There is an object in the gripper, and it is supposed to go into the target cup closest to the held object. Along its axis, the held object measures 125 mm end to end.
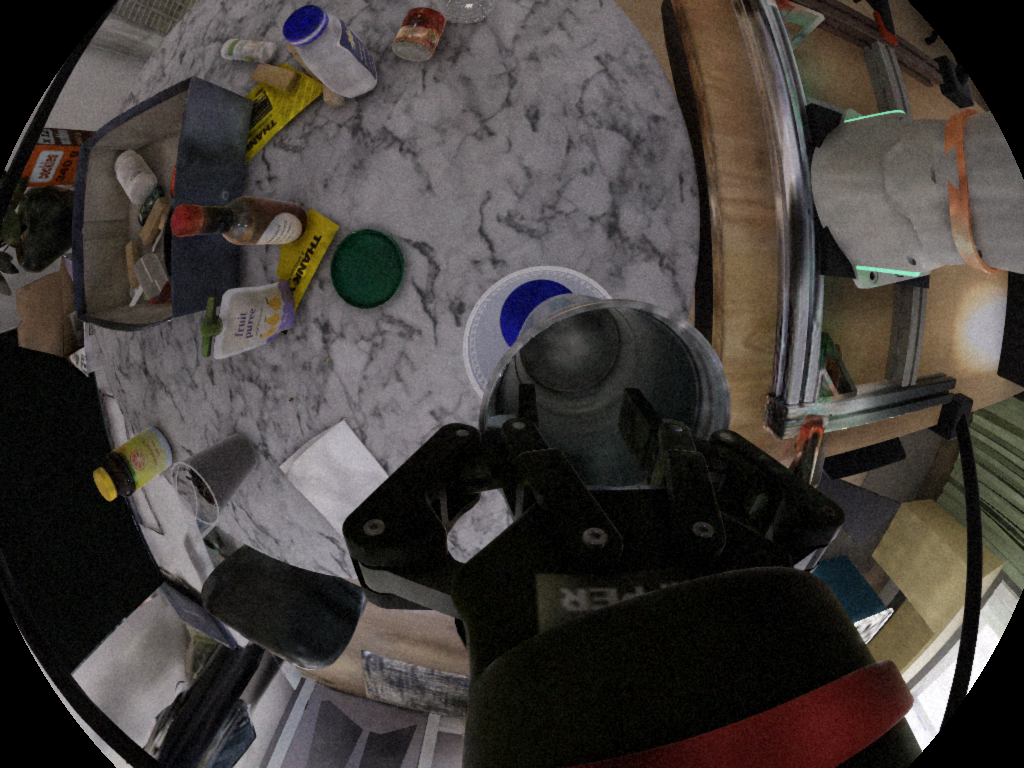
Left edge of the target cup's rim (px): (465, 350)
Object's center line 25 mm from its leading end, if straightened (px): (574, 352)
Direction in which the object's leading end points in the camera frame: [0.01, -0.37, 0.93]

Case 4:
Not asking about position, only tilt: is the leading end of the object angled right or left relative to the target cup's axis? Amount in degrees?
2° left

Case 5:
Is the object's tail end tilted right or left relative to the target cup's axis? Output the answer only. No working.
Right

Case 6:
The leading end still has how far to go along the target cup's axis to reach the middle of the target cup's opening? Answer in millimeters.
Unclear from nearly end-on: probably 0 to 22 mm. A side view would settle it.

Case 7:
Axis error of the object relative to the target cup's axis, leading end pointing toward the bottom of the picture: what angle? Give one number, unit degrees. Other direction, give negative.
-3

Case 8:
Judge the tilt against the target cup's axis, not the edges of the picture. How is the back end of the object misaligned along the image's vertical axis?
Tilted down
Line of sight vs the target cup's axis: 14°
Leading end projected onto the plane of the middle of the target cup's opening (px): (569, 341)

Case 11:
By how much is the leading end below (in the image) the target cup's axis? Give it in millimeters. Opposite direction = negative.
-7.5

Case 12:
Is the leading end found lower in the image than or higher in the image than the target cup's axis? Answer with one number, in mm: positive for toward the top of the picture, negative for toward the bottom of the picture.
7.5

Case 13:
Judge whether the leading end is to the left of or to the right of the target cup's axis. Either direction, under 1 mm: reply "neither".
Right

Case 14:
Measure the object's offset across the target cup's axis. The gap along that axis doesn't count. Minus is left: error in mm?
15.1 mm
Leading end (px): (570, 343)
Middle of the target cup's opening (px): (546, 351)
